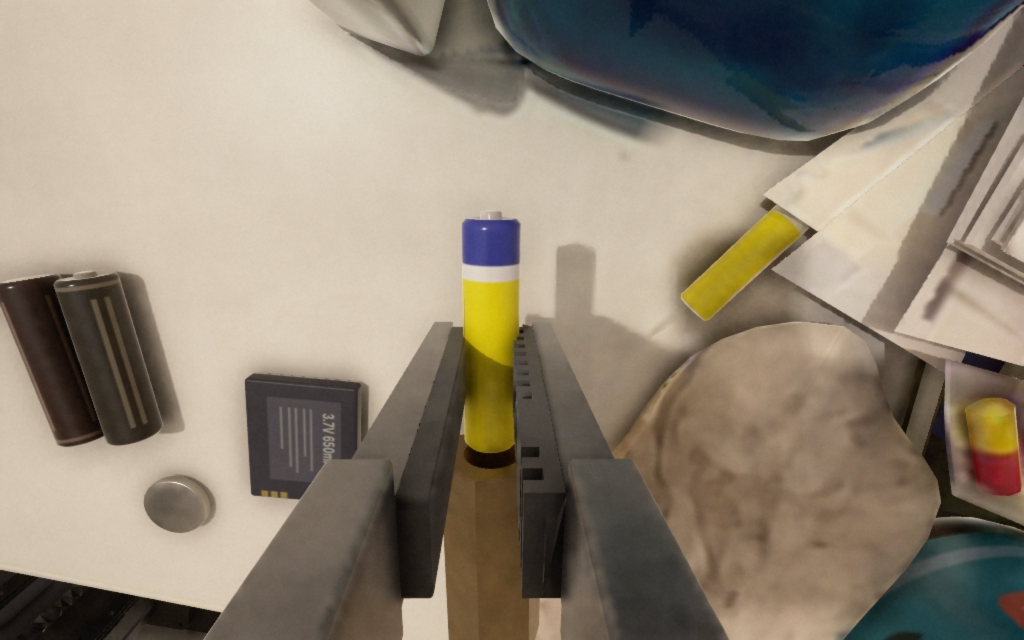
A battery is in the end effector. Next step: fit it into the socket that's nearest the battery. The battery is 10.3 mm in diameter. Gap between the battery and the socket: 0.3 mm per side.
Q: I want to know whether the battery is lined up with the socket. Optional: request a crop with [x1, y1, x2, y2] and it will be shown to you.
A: [370, 220, 630, 480]
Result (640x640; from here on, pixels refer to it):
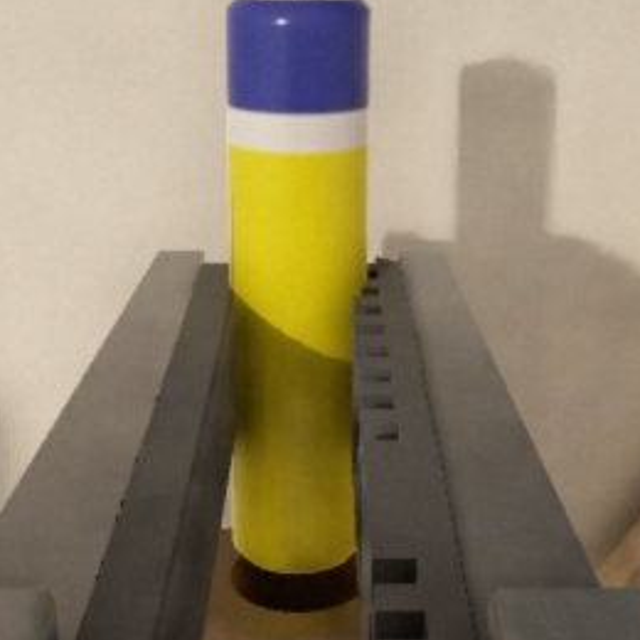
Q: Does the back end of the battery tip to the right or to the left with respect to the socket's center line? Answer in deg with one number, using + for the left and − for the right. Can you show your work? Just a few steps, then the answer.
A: Leading end at [297, 547]
30 mm back along its center line: [297, 176]
If it were straight, that would be at [291, 177]
The difference has a component of 6.2 px to the right
At about 13.74 px/mm, that's 6.2 / 13.74 = 0.5 mm
Its back end leans asin(0.5 / 30) = 1° that way, so its leading end points to the left
Answer: -1
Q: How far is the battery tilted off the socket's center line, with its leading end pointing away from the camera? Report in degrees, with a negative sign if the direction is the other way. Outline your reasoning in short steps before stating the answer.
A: If it were straight, the battery would be seen about 60° from end-on
It's seen about 61° from end-on
Its back end leans 61 - 60 = 1° further from the camera, so its leading end points nearer to the camera
Answer: -1
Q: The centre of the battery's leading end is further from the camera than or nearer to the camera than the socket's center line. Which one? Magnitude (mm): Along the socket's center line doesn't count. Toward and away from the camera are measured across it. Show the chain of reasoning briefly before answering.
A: Leading end at [297, 547], socket at [300, 573]
Gap along the axis ≈ 1.2 mm
Pushed straight in, it lands at [298, 560]
Its miss has a component of 13.1 px further from the camera
Scale that way ≈ 6.66 px/mm
Offset = 13.1 / 6.66 = 2.0 mm
Answer: 2.0 mm further
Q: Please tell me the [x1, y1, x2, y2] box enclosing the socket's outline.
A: [230, 538, 370, 612]
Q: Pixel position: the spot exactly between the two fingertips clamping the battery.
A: [301, 328]
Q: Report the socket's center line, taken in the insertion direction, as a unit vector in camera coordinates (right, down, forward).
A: [0.00, 0.96, 0.28]
